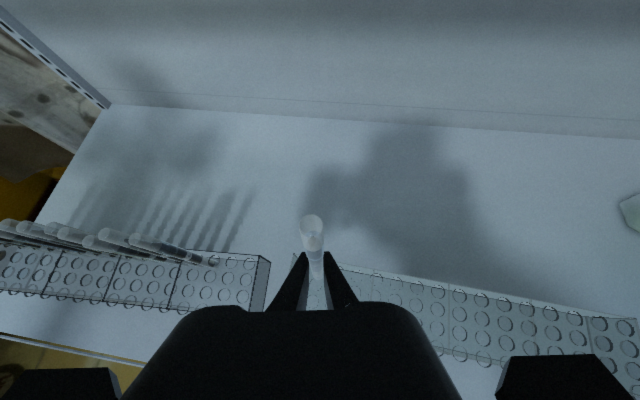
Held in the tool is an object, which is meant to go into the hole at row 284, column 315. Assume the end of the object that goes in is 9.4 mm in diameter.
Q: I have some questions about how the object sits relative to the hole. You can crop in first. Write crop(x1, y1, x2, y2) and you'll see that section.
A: crop(280, 230, 380, 330)
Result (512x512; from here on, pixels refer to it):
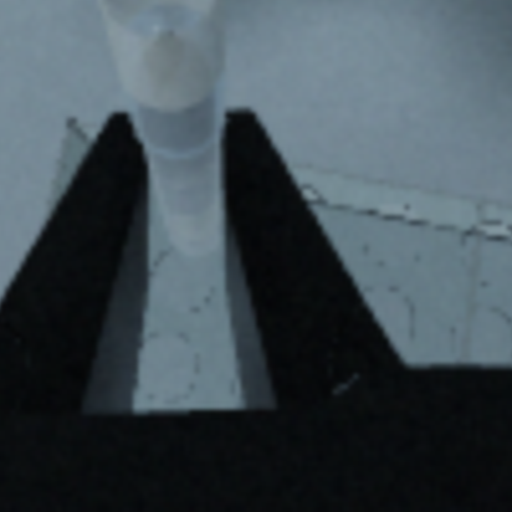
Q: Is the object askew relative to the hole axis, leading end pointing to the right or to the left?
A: left
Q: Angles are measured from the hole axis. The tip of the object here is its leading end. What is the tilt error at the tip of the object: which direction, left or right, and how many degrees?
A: Left, 4°
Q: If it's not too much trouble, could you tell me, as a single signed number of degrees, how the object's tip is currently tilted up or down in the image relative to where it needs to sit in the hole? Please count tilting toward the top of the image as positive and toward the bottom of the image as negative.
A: -2°
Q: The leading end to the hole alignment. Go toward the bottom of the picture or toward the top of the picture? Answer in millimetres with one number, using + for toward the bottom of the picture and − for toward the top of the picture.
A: +6
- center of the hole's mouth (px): (182, 279)
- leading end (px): (196, 227)
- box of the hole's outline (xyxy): [152, 247, 213, 312]
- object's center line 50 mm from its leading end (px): (187, 173)
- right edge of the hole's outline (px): (213, 279)
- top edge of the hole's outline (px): (182, 246)
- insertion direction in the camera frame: [0.09, 0.39, 0.92]
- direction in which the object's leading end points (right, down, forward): [0.02, 0.42, 0.91]
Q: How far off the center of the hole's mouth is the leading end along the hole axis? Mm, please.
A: Can't tell exactly when looking along the axis: probably 24 to 50 mm. A side view would help.
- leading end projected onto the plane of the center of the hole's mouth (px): (210, 244)
